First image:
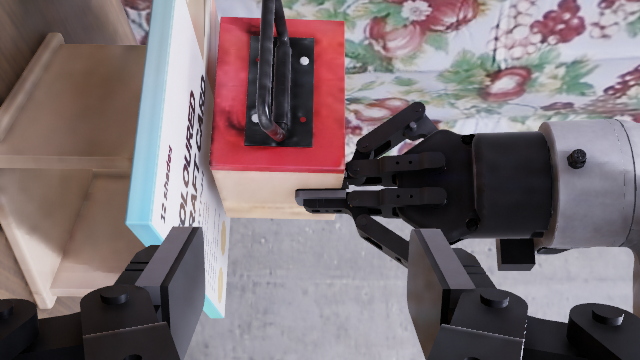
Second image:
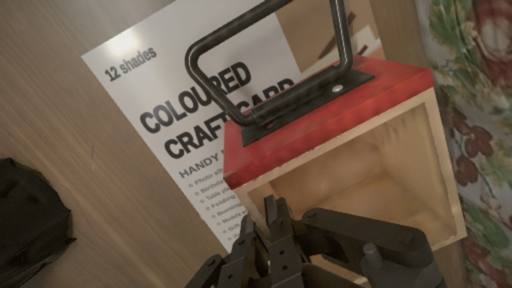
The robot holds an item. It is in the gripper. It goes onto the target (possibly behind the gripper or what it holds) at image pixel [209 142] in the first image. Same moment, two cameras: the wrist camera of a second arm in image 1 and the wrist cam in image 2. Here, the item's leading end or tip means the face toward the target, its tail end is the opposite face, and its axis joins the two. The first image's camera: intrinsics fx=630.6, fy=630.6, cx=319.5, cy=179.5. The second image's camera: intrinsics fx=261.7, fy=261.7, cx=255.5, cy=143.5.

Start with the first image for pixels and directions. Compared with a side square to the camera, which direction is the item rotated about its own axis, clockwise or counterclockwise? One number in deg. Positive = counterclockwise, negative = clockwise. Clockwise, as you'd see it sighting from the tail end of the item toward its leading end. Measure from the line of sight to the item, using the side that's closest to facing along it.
-25
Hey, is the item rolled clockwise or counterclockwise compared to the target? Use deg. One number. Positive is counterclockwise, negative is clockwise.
1
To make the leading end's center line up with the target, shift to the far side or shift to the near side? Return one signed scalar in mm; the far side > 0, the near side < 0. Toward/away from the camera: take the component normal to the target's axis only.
-22.0
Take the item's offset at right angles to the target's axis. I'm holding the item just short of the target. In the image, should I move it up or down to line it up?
down
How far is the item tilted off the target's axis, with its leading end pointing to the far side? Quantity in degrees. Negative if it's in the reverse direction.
-1
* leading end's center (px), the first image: [223, 124]
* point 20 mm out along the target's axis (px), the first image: [236, 142]
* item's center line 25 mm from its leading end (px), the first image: [256, 125]
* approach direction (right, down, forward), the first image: [-1.00, -0.01, -0.02]
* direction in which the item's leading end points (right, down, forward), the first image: [-1.00, -0.03, -0.04]
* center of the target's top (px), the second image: [284, 142]
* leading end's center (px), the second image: [313, 147]
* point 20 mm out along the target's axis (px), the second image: [289, 151]
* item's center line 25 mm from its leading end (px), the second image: [323, 160]
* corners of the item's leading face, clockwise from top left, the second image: [223, 122], [350, 53], [391, 169], [285, 220]
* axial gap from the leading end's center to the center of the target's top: 7.4 mm
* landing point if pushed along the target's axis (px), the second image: [311, 144]
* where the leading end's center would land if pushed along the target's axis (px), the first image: [214, 124]
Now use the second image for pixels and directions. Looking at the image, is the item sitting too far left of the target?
No
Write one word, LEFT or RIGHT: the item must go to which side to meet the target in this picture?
LEFT
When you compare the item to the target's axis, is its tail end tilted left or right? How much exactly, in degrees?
0°
